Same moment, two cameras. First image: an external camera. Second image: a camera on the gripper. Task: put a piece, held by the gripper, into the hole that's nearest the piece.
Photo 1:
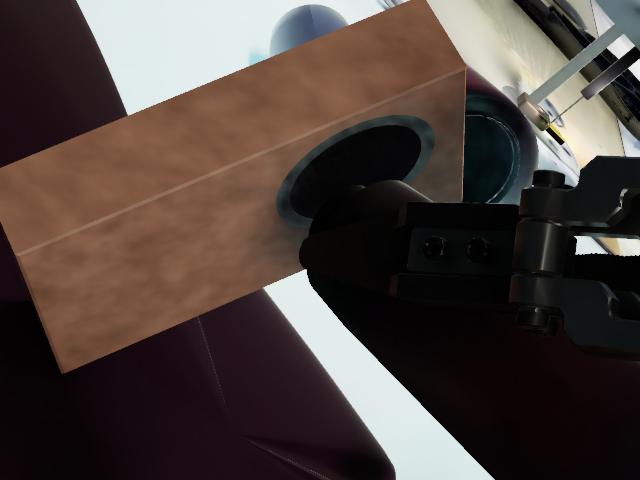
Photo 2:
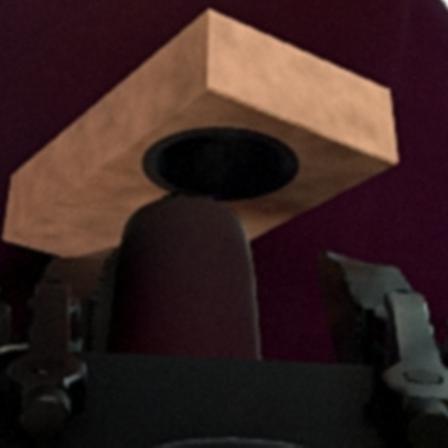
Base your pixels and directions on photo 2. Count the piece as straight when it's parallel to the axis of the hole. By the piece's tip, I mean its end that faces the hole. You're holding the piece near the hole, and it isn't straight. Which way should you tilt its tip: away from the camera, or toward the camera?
toward
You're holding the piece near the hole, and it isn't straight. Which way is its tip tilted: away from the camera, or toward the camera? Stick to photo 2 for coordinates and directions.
away
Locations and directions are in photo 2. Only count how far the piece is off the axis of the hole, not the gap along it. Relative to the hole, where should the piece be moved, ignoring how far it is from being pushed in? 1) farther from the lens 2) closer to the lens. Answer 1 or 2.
2
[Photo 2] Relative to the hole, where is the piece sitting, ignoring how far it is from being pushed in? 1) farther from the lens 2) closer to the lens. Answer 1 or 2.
1
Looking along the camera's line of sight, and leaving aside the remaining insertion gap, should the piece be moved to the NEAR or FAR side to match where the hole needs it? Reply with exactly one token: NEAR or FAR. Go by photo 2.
NEAR
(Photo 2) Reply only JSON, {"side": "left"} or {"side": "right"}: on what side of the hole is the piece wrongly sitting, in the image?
{"side": "left"}
